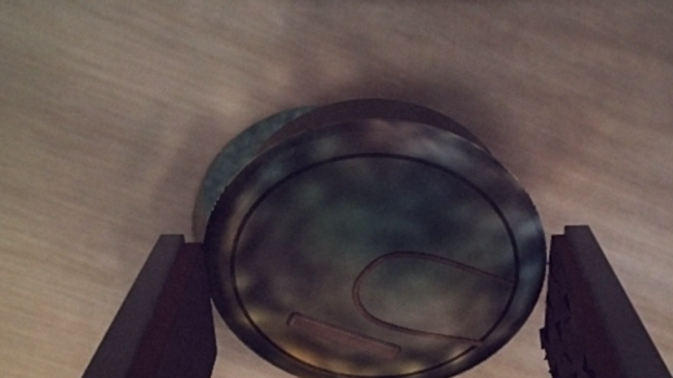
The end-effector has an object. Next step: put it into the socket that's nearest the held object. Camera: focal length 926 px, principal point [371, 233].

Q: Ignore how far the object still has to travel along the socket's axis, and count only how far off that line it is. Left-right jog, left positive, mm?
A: 8 mm
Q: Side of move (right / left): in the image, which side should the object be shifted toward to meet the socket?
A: Left
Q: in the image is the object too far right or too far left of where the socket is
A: too far right
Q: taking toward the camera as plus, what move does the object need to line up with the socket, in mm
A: -7 mm
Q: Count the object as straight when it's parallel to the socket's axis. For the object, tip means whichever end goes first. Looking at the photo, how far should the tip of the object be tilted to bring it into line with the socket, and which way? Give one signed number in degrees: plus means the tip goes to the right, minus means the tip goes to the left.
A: -5°
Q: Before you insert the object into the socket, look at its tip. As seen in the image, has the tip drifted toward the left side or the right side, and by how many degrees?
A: The right side, 5 degrees
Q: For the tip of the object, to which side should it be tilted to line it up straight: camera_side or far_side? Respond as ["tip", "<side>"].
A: ["tip", "far_side"]
